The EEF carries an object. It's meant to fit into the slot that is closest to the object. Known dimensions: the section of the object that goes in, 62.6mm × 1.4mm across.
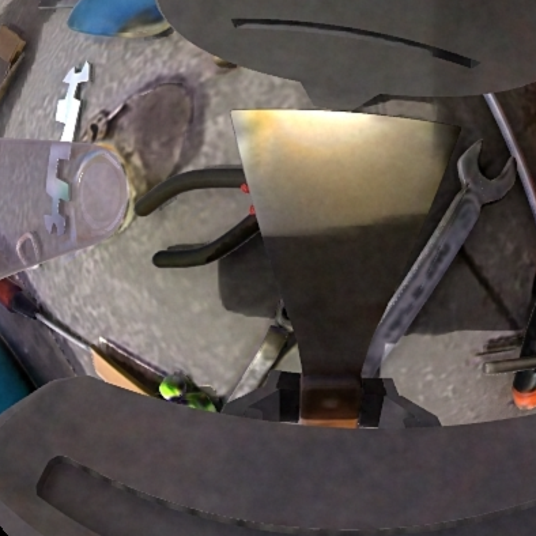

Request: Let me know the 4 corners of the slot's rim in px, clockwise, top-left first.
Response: (230, 18), (481, 62), (471, 68), (235, 28)

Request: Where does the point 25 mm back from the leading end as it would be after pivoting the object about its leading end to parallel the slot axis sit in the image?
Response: (338, 205)

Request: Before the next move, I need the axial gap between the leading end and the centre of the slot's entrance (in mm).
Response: 21.1

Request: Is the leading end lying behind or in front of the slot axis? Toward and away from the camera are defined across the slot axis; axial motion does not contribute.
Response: behind

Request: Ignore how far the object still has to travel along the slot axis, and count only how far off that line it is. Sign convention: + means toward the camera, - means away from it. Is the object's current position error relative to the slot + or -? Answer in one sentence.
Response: The error is -.

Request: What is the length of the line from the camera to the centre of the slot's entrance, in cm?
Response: 8.5 cm

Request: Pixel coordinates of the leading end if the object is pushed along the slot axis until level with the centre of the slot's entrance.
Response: (360, 40)

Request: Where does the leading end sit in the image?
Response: (350, 111)

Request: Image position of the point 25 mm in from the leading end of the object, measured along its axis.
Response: (344, 202)

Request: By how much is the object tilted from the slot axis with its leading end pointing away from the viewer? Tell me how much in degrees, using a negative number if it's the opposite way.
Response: -12.6

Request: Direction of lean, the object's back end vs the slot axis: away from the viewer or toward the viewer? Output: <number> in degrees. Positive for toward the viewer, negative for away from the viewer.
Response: -12.6

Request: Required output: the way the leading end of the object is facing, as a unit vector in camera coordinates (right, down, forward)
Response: [0.07, -0.90, -0.43]

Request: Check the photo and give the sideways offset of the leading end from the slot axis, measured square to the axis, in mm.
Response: 3.7
